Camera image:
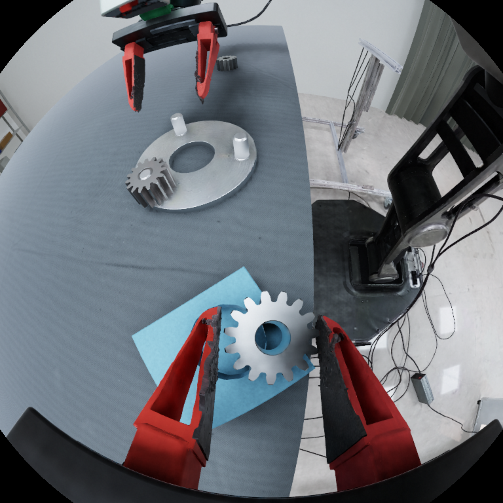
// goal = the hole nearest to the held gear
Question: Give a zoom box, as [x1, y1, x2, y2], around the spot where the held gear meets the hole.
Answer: [130, 220, 380, 470]
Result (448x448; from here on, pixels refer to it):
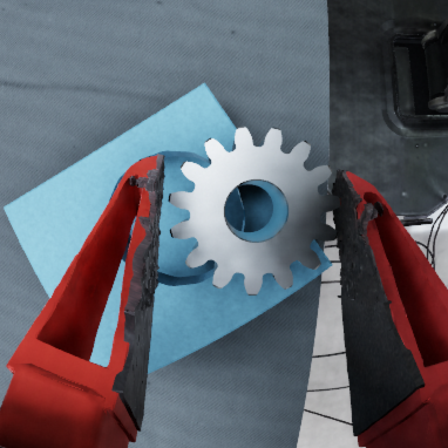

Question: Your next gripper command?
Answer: Shift the held gear 23.0 mm left and 3.5 mm toward the bottom of the picture. Then slide it straight in.

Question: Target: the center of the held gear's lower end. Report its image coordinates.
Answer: (248,208)

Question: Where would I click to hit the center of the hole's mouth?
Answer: (174,218)

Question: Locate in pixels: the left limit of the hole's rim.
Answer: (106,214)

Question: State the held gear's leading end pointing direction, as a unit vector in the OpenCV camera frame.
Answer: [0.01, 0.37, 0.93]

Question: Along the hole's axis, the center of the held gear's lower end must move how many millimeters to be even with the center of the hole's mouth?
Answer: Can't tell exactly from nearly end-on: probably 0 to 9 mm. A look from the side would settle it.

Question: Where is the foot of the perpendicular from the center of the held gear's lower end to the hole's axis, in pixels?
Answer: (172,219)

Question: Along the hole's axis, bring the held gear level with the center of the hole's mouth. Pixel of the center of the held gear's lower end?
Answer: (248,208)
